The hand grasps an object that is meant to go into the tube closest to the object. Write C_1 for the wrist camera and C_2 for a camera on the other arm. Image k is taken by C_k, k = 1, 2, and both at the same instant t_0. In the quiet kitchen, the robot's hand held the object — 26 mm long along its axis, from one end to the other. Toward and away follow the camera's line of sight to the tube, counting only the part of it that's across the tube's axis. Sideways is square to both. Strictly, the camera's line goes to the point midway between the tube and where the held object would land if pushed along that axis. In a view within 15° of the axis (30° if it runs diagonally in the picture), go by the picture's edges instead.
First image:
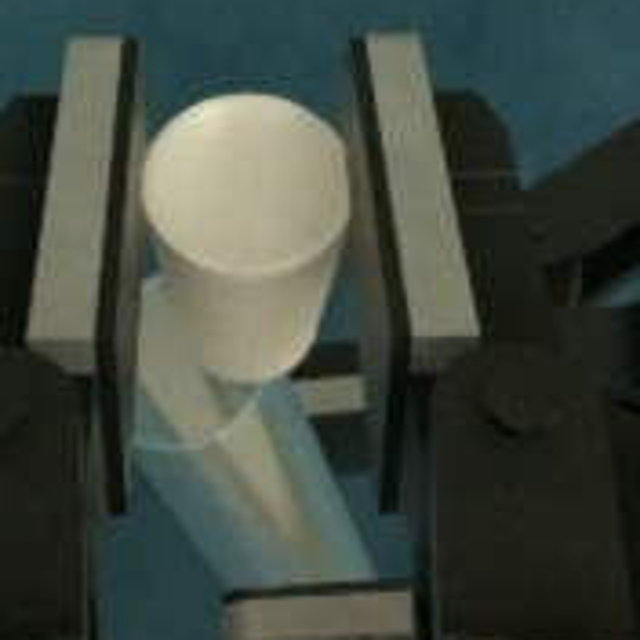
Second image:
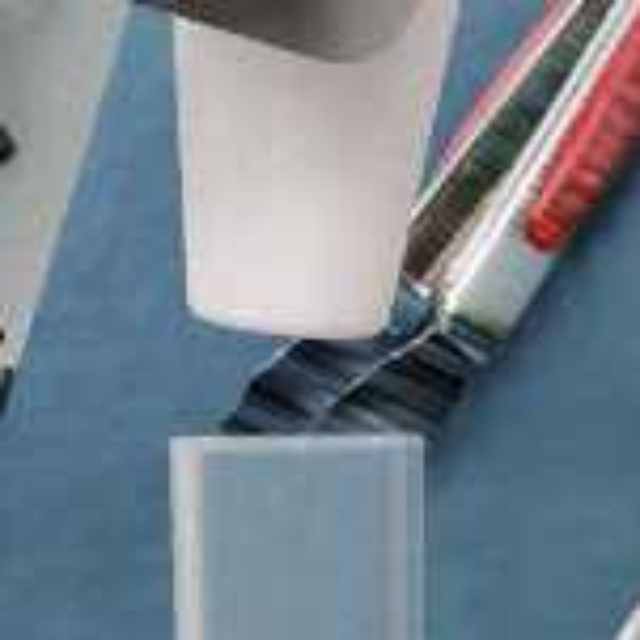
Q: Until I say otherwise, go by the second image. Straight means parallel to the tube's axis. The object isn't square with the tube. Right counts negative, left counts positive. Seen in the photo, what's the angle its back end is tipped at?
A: -6°
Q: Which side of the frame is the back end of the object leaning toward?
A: Right
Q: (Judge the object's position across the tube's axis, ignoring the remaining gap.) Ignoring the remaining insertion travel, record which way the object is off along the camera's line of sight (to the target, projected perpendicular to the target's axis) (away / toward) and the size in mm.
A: Toward, 9.4 mm
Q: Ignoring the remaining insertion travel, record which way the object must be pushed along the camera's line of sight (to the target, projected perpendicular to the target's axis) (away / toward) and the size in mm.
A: Away, 9.4 mm
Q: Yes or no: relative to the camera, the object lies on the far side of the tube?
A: No
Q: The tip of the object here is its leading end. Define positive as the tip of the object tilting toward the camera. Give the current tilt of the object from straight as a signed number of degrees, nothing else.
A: -11
